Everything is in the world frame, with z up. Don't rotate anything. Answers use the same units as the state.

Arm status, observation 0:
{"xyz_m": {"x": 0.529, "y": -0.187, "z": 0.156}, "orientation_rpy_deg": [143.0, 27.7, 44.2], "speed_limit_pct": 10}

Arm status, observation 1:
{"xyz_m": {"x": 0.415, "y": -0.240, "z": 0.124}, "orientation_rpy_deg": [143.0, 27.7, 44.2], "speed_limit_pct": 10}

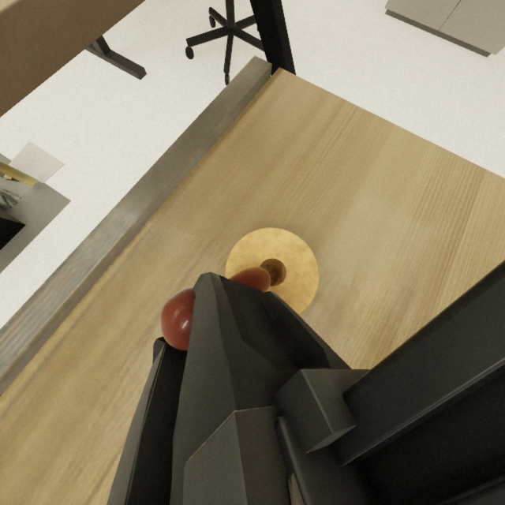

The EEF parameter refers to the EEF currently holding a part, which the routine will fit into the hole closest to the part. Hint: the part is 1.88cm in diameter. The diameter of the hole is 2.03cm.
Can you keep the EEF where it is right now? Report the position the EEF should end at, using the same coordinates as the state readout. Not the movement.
{"x": 0.415, "y": -0.240, "z": 0.124}
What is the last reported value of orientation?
[143.0, 27.7, 44.2]
